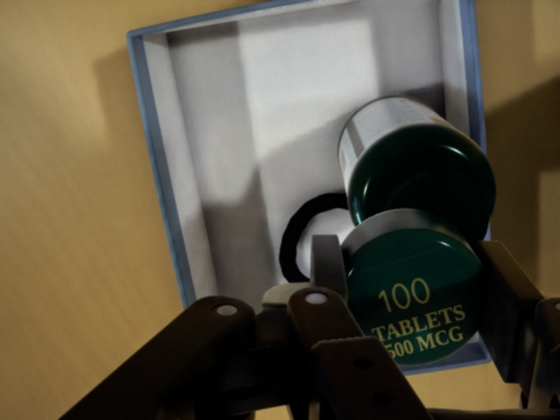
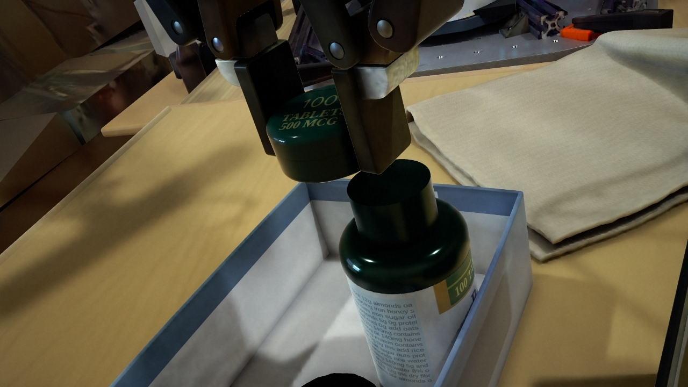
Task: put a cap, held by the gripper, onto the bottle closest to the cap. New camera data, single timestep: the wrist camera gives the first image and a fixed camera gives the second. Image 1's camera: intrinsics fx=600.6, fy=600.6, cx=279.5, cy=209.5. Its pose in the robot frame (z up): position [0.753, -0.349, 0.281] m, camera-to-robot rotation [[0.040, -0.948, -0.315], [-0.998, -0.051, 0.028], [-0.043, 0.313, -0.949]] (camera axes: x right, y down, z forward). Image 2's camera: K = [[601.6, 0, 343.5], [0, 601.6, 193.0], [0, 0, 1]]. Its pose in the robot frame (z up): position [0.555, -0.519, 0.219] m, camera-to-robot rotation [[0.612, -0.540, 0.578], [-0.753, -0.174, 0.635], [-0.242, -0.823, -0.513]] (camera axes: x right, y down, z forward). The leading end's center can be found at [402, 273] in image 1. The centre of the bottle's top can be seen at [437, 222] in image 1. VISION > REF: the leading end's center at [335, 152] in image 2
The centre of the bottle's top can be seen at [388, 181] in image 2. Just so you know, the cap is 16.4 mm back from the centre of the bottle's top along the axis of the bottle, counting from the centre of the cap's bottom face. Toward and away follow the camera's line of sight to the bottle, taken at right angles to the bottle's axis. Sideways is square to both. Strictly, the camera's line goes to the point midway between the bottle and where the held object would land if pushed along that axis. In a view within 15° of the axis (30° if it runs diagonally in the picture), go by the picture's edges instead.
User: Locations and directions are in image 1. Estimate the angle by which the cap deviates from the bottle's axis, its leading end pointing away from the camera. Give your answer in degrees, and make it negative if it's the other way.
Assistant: -1
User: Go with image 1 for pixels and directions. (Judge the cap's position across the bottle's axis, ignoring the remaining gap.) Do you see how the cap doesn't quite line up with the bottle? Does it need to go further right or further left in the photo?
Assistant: It needs to go further right.
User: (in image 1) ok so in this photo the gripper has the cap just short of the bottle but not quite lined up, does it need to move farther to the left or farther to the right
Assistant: farther to the right
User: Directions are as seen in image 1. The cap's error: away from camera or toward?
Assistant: Away from the camera.
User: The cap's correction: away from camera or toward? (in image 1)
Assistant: Toward the camera.
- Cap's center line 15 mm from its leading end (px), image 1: [410, 298]
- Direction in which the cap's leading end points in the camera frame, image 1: [0.05, -0.34, 0.94]
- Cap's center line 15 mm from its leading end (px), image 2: [322, 114]
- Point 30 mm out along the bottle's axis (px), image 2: [370, 107]
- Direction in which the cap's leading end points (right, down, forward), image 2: [0.27, 0.81, 0.52]
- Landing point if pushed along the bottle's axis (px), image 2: [346, 190]
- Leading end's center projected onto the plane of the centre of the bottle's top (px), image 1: [394, 251]
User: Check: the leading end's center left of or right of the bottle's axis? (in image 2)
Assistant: Left
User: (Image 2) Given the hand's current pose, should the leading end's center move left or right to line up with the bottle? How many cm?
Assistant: Right, 1.56 cm
